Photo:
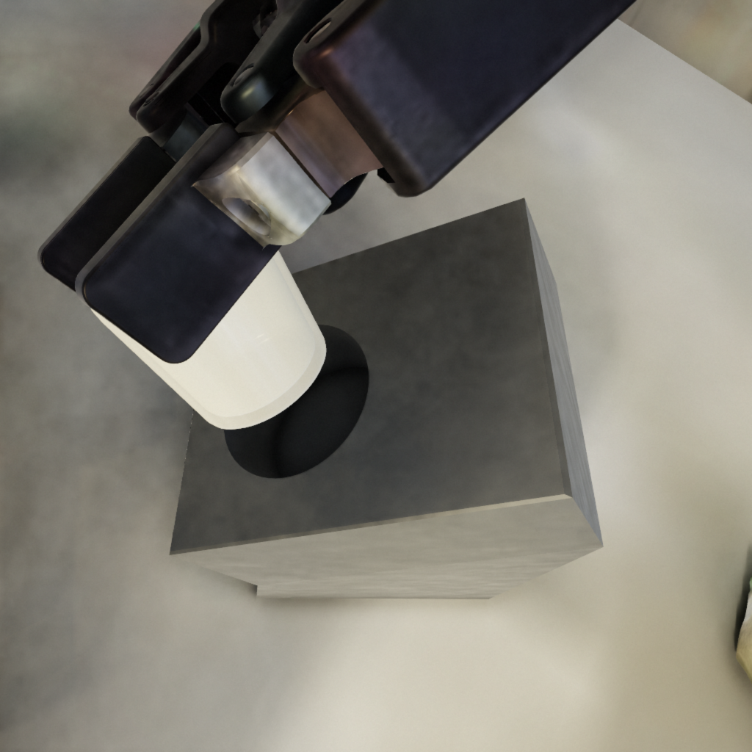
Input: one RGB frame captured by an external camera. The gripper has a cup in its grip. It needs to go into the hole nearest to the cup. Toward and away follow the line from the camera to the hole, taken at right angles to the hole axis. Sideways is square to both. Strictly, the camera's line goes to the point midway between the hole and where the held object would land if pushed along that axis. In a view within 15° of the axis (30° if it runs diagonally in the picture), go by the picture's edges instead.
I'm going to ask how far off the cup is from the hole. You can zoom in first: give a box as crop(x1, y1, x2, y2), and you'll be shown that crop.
crop(170, 240, 460, 530)
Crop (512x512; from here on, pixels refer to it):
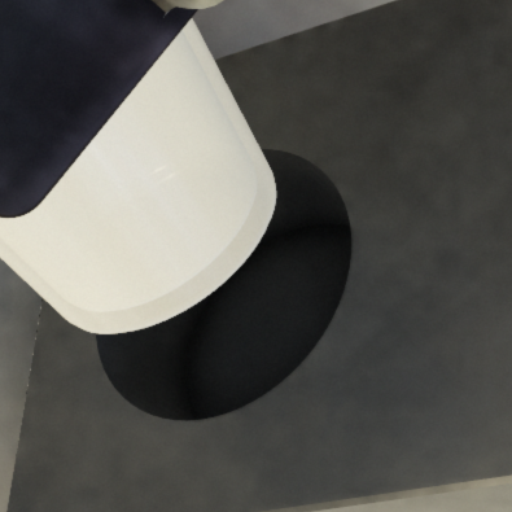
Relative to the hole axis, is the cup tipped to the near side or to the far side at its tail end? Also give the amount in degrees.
14.9 degrees to the far side
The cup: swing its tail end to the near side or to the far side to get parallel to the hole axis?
Near side
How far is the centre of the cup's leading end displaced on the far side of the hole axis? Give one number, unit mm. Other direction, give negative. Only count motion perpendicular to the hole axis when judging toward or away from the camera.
4
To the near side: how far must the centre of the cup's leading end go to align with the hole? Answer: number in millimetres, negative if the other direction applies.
4
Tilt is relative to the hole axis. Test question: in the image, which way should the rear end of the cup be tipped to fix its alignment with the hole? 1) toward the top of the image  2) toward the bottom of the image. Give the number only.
2
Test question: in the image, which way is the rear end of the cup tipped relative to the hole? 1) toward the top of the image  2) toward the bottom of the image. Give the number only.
1
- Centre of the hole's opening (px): (217, 277)
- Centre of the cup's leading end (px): (174, 249)
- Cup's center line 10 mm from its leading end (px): (134, 195)
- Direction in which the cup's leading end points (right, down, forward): [0.44, 0.71, 0.55]
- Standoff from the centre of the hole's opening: 6 mm
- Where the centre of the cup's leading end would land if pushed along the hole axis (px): (198, 267)
